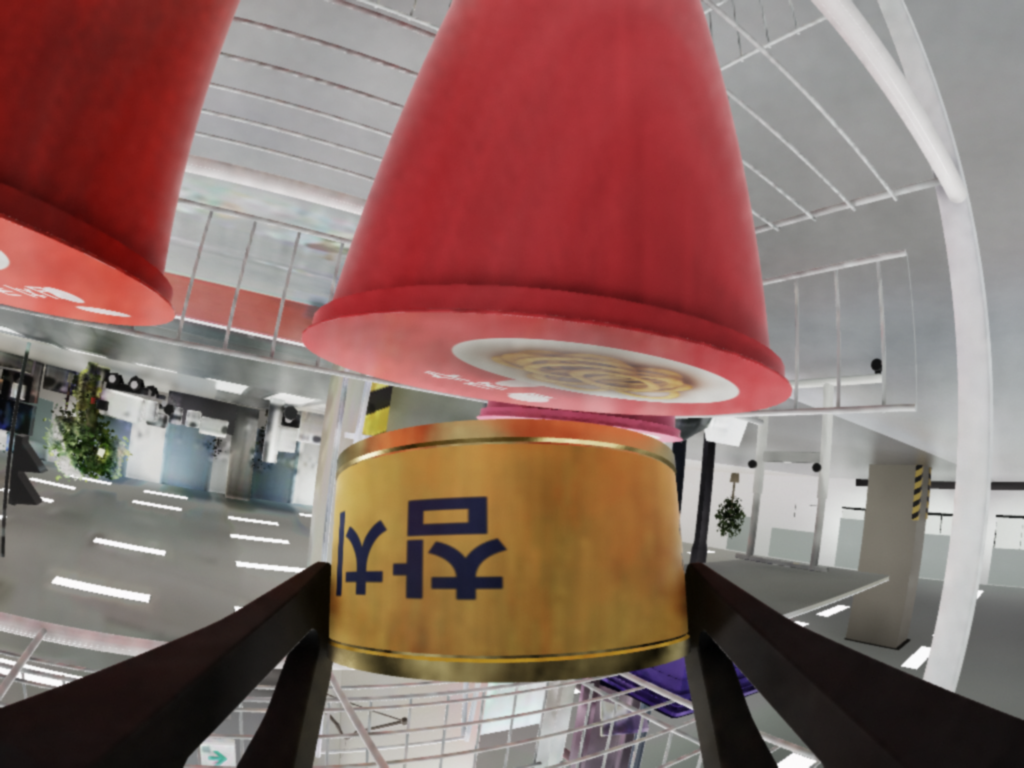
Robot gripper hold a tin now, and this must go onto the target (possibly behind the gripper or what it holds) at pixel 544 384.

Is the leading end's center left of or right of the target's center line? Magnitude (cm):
0.61 cm left

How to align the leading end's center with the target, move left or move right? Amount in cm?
0.61 cm right

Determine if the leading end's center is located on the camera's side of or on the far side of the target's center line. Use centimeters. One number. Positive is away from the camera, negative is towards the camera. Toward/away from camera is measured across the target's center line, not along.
-0.20

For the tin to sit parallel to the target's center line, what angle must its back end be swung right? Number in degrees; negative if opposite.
-8

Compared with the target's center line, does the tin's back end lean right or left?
Right

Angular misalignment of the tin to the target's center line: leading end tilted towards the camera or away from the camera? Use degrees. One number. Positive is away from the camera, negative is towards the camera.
16
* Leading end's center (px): [506, 476]
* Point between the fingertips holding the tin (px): [508, 591]
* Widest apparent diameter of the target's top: 495 px
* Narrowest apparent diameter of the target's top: 93 px
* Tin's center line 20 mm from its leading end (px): [507, 566]
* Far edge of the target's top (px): [537, 409]
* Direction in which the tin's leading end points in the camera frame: [-0.02, -0.91, 0.41]

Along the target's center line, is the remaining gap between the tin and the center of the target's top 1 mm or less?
No
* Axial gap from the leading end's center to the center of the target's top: 2.20 cm
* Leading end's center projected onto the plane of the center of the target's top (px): [518, 380]
